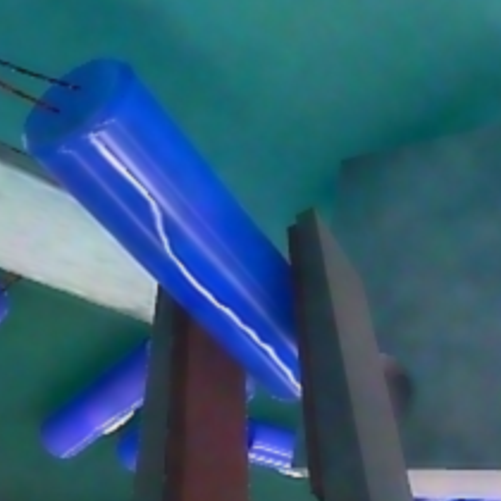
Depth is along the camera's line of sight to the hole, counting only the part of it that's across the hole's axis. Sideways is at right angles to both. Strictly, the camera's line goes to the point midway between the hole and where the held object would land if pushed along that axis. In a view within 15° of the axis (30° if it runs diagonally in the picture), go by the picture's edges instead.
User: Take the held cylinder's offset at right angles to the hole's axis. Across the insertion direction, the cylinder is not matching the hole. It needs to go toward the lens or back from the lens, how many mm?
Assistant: Back from the lens, 2 mm.
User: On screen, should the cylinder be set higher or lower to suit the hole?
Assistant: higher
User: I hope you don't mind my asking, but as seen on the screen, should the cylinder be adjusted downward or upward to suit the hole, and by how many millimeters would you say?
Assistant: Upward, 1 mm
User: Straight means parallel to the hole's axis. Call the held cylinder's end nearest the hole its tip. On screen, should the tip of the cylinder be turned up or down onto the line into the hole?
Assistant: up
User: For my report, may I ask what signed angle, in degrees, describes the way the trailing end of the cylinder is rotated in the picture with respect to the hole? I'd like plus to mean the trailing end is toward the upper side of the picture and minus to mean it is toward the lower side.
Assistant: +11°
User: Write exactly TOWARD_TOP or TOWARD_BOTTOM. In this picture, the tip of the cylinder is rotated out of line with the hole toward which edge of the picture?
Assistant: TOWARD_BOTTOM
